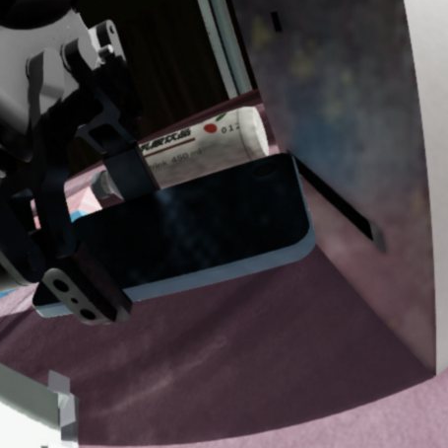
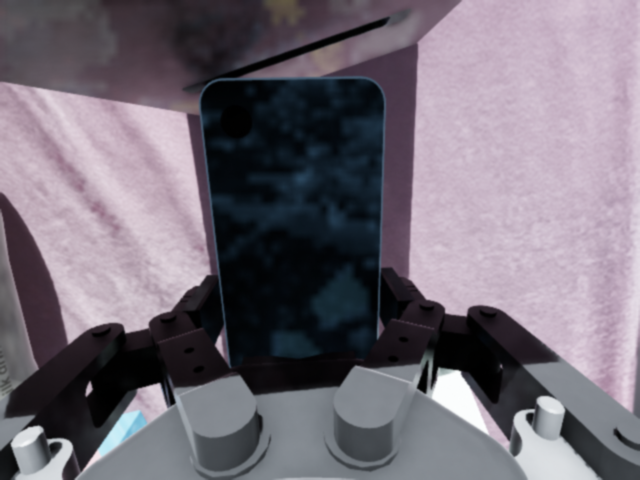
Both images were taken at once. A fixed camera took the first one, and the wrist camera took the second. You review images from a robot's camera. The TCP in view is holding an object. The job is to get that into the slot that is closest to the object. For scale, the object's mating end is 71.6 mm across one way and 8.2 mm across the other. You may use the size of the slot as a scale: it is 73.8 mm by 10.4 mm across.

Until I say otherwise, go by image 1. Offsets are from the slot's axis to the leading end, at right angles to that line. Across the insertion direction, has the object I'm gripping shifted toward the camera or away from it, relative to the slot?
It has shifted away from the camera.
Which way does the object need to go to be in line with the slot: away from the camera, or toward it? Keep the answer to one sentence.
It needs to go toward the camera.
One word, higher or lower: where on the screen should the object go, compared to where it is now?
lower
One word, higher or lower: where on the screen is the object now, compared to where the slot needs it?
higher
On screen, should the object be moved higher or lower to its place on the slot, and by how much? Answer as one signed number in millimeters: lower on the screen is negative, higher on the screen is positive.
-3.6 mm
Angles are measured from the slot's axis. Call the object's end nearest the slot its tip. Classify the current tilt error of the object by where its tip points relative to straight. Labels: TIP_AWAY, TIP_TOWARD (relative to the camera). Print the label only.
TIP_TOWARD
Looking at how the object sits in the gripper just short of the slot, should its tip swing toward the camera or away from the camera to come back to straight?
Its tip should swing 12° away from the camera.
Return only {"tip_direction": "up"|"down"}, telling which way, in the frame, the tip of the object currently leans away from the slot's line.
{"tip_direction": "down"}
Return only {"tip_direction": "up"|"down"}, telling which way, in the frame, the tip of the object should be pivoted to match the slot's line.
{"tip_direction": "up"}
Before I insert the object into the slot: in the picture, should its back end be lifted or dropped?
Dropped
